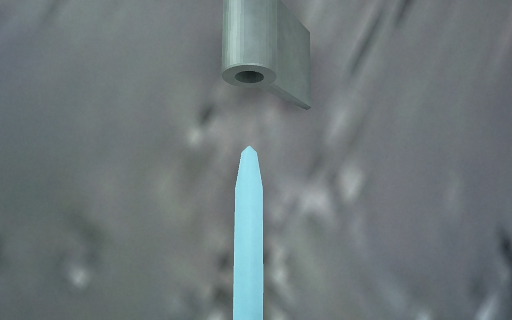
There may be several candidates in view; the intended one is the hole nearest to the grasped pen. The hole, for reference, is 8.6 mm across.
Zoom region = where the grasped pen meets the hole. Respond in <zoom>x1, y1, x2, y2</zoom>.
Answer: <zoom>120, 0, 370, 250</zoom>
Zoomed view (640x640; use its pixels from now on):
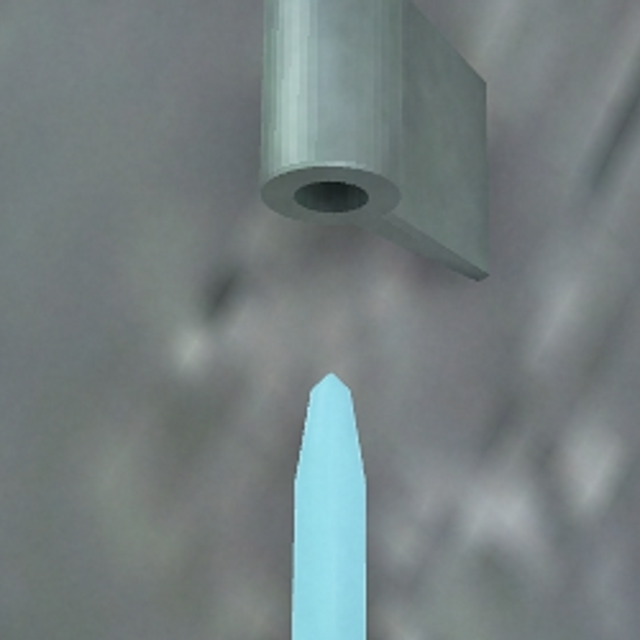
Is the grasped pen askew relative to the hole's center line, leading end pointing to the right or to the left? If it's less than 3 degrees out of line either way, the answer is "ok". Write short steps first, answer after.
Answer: Leading end at (330, 371)
20 mm back along its center line: (329, 545)
If it were straight, that would be at (328, 546)
The difference has a component of 1.2 px to the right
At about 8.8 px/mm, that's 1.2 / 8.8 = 0.1 mm
Its back end leans asin(0.1 / 20) = 0° that way
Answer: ok
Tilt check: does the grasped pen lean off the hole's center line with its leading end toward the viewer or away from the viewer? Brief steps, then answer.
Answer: If it were straight, the grasped pen would be seen about 78° from end-on
It's seen about 83° from end-on
Its back end leans 83 - 78 = 5° away from the viewer, so its leading end points toward the viewer
Answer: toward
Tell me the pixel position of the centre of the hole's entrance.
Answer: (331, 197)
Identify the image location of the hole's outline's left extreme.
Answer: (293, 197)
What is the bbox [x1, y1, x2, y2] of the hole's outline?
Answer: [293, 181, 368, 212]
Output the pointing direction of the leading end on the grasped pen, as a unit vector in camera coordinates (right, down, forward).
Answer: [0.01, -1.00, 0.07]
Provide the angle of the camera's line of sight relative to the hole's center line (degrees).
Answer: 66 degrees
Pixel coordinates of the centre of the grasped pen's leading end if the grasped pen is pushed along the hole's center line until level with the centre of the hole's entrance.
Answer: (333, 210)
